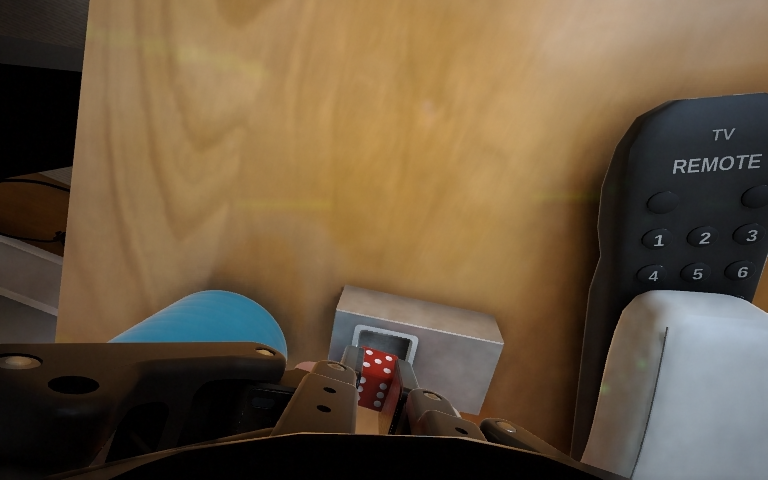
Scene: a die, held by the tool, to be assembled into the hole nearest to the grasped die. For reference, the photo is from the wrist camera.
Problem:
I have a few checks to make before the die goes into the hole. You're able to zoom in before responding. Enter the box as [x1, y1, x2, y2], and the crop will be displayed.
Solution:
[300, 320, 410, 430]
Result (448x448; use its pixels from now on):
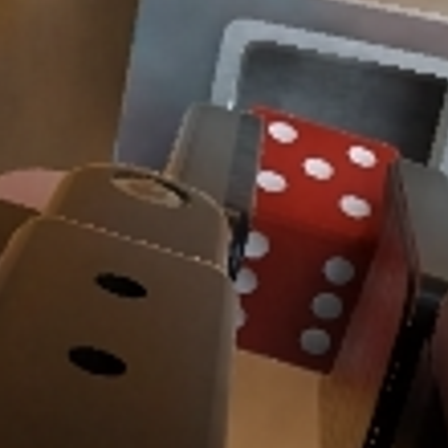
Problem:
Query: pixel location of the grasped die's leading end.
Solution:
(305, 187)
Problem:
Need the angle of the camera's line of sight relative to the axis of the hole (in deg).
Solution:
37°
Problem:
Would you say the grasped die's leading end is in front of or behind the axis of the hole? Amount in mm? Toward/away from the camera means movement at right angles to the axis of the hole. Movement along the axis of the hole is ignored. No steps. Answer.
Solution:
Behind, 2.2 mm
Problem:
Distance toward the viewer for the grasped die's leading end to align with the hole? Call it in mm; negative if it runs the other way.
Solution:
2.2
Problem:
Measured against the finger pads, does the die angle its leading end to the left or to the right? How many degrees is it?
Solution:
Right, 1°
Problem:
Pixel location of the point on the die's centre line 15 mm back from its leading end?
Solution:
(285, 290)
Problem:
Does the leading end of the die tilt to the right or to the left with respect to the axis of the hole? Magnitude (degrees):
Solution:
Right, 1°
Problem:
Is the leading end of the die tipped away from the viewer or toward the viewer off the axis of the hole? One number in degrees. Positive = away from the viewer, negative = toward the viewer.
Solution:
3
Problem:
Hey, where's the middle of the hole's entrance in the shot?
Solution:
(332, 149)
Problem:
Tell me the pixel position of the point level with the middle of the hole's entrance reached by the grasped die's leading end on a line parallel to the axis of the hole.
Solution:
(308, 164)
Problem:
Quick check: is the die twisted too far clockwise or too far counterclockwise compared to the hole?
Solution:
clockwise
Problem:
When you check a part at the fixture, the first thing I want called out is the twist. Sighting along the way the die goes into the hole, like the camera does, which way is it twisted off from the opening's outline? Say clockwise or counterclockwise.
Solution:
clockwise
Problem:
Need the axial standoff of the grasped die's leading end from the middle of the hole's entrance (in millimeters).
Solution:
3.5 mm
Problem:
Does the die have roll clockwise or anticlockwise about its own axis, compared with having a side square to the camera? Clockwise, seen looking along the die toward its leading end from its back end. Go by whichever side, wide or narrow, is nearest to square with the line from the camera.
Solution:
Clockwise
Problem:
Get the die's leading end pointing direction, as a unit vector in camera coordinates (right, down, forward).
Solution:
[0.09, -0.27, 0.96]
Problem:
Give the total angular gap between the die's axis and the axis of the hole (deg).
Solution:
4°
